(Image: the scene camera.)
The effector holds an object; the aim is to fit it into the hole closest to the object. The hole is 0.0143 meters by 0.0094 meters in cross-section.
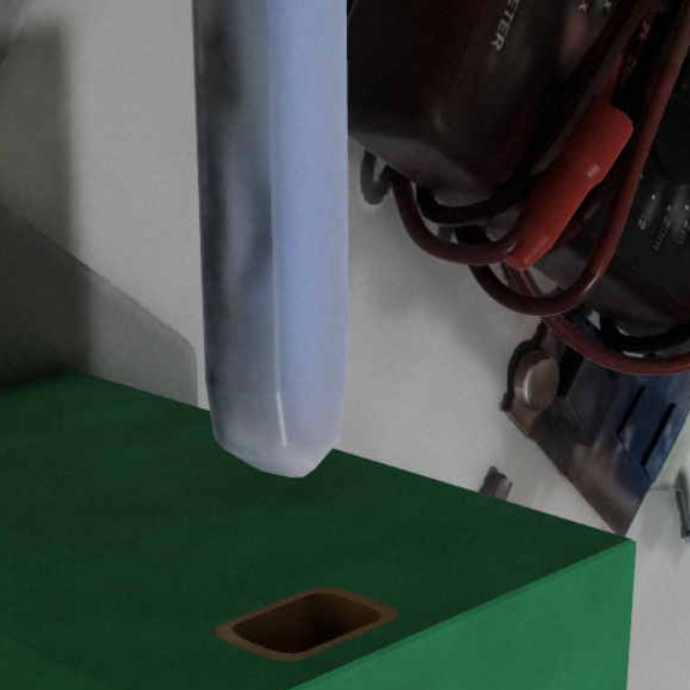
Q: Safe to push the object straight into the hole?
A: No. Roll the object 9° clockwise, as seen from its tail end. Shift the object 2 mm to the right and 1 mm further from the camera. Then guide it straight in.

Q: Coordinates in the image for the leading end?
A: [283, 472]

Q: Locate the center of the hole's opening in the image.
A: [306, 622]

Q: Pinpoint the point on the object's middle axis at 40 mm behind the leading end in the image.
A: [272, 38]

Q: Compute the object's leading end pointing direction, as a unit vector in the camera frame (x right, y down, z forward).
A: [0.03, 0.93, 0.36]

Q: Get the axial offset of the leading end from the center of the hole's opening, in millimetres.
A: 16 mm

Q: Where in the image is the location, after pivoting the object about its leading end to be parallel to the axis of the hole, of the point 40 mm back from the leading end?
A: [279, 38]

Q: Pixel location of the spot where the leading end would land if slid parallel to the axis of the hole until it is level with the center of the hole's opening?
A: [284, 624]
